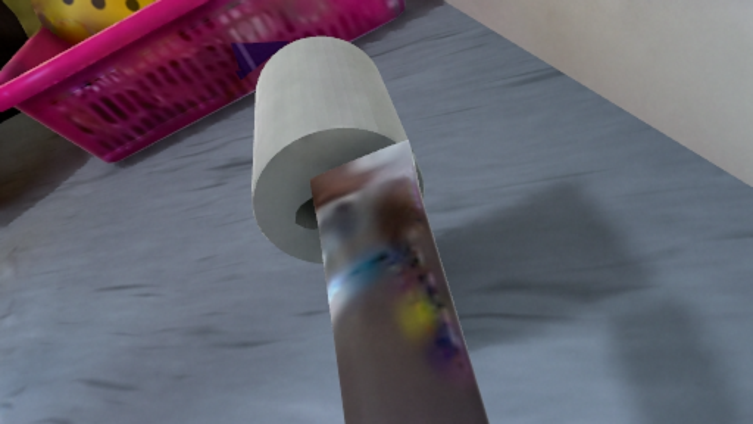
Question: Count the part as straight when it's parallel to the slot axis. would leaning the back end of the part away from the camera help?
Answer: no

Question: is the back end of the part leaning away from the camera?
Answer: yes

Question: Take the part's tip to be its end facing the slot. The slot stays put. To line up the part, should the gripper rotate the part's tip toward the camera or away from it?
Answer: Rotate the tip 14° away from the camera.

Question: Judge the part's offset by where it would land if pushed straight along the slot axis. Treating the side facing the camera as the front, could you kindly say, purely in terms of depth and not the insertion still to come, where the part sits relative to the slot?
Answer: In front of it

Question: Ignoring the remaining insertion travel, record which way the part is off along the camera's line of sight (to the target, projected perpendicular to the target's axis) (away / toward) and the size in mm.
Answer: Toward, 12.4 mm

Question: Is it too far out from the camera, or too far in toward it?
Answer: Too far in toward the camera, 12.4 mm.

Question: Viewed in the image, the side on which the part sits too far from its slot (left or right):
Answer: Right

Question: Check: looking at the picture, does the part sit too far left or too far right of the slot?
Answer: Too far right
